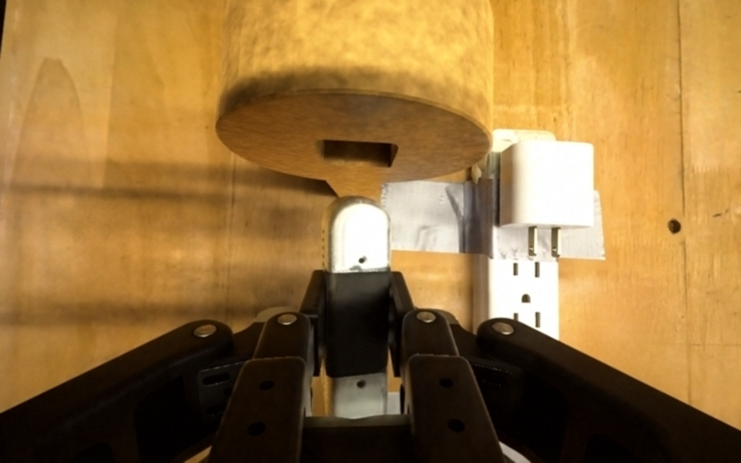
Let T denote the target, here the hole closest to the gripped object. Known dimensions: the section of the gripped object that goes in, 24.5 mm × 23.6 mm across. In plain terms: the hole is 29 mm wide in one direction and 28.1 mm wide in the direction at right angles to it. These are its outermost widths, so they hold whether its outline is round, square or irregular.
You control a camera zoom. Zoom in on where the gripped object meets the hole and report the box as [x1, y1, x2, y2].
[190, 80, 550, 440]
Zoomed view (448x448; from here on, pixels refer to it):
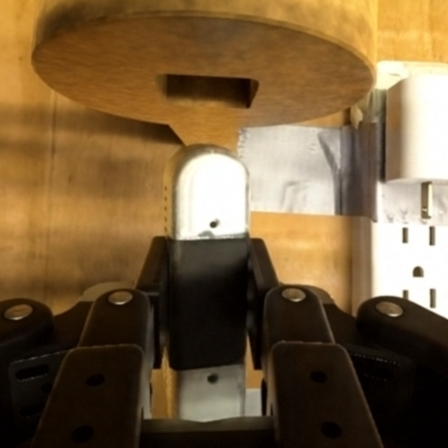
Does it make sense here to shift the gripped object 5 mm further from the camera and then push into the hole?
No. That move goes the wrong way. Tilt the gripped object's back end 11 degrees nearer to the camera, pivoting on its leading end. Turn it 10 degrees anticlockwise, as seen from its back end. Move the gripped object 5 mm nearer to the camera. Then push it straight in.
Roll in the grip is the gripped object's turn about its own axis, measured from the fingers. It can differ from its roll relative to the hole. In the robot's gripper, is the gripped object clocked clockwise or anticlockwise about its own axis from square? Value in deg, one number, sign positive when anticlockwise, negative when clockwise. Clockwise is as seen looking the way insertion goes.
-10
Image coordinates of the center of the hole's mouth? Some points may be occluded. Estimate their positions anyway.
[206, 93]
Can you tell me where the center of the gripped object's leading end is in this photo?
[205, 143]
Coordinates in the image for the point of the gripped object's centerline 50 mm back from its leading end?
[204, 304]
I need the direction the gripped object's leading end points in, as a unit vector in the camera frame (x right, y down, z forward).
[0.01, -0.99, -0.11]
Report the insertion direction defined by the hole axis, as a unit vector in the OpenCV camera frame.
[0.03, -1.00, 0.07]
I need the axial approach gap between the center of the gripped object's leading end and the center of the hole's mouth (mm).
14 mm
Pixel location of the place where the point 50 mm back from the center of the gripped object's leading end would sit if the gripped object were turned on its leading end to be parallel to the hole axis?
[199, 314]
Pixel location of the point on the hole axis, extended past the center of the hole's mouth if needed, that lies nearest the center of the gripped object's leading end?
[205, 140]
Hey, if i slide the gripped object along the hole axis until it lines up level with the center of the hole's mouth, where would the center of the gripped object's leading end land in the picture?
[207, 98]
